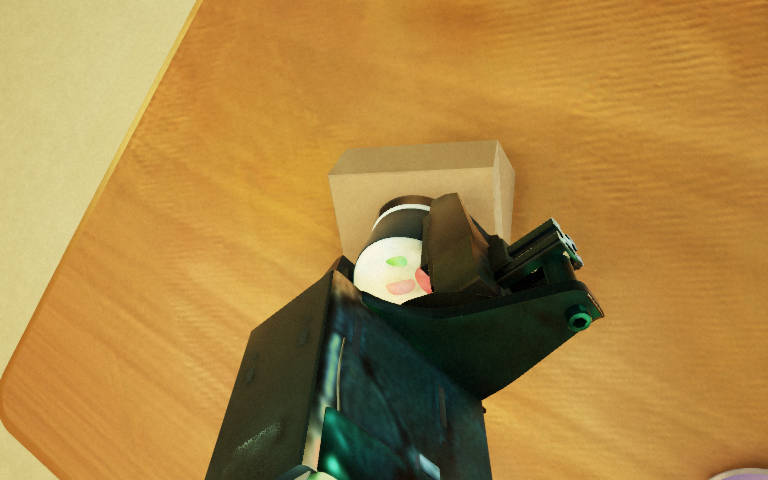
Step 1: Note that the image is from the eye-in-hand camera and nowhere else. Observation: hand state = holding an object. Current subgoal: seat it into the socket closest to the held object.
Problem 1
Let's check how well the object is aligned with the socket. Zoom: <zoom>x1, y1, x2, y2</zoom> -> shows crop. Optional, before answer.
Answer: <zoom>330, 170, 530, 370</zoom>
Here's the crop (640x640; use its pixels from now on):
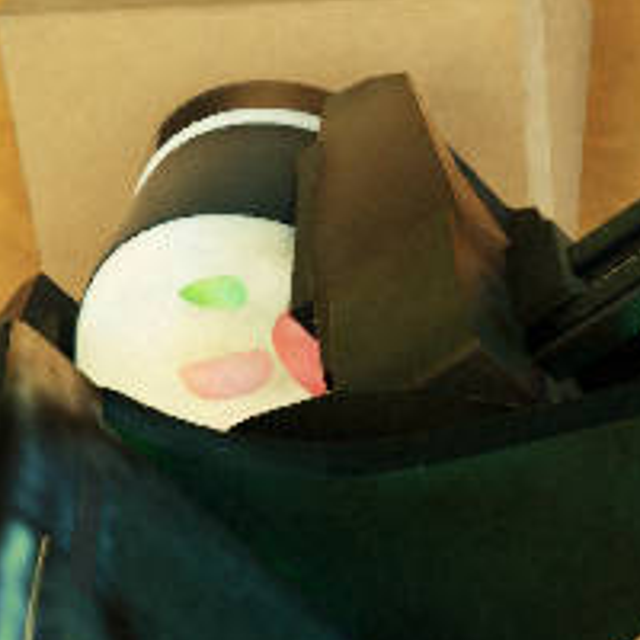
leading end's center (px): [286, 249]
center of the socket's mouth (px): [294, 227]
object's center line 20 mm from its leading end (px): [261, 340]
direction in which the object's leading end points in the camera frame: [0.17, -0.42, 0.89]
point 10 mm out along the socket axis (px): [278, 276]
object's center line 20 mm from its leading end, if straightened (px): [252, 354]

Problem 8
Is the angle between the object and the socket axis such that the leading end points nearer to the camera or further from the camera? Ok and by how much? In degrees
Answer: 5° further

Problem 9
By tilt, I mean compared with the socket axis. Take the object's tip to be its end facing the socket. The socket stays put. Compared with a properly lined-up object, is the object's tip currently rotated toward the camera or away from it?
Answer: The tip is rotated 5° away from the camera.
